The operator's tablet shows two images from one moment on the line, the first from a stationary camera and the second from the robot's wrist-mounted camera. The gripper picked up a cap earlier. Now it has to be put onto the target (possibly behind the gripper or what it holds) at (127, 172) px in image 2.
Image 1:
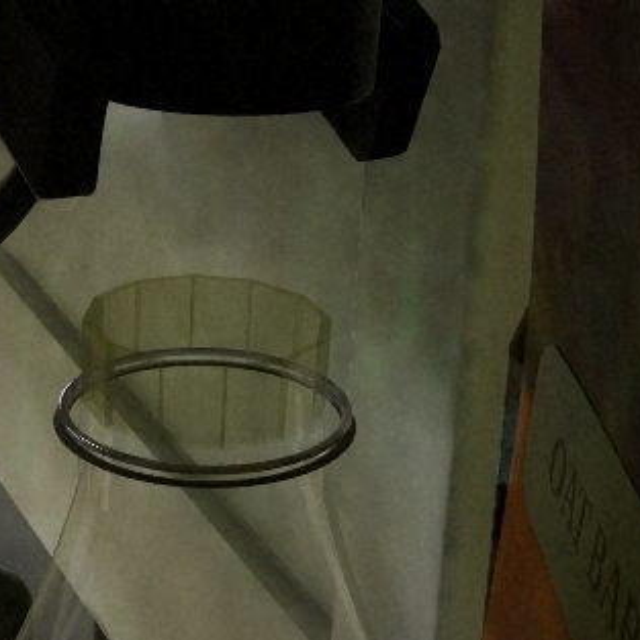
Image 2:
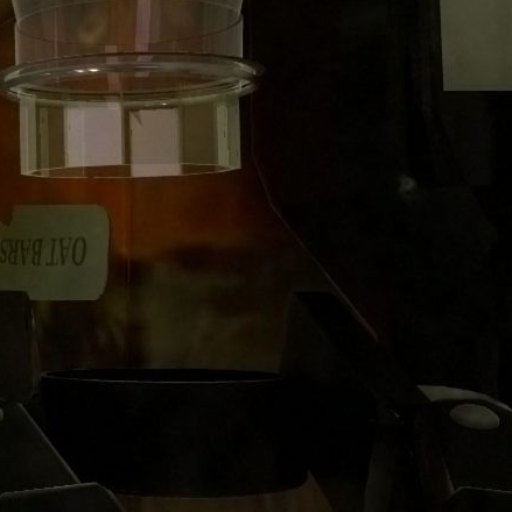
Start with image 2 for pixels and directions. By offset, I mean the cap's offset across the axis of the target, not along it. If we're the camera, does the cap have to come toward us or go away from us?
away from us
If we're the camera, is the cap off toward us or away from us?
toward us
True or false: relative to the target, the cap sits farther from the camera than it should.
False
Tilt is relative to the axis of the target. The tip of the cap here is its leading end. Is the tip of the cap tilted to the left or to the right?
The tip is tilted to the left.
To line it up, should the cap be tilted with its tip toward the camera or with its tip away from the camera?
Tilt it 3° with its tip toward the camera.
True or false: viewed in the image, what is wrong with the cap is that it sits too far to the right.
True
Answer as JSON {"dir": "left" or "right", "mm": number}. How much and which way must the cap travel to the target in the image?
{"dir": "left", "mm": 5}
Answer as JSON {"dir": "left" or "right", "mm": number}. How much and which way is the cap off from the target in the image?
{"dir": "right", "mm": 5}
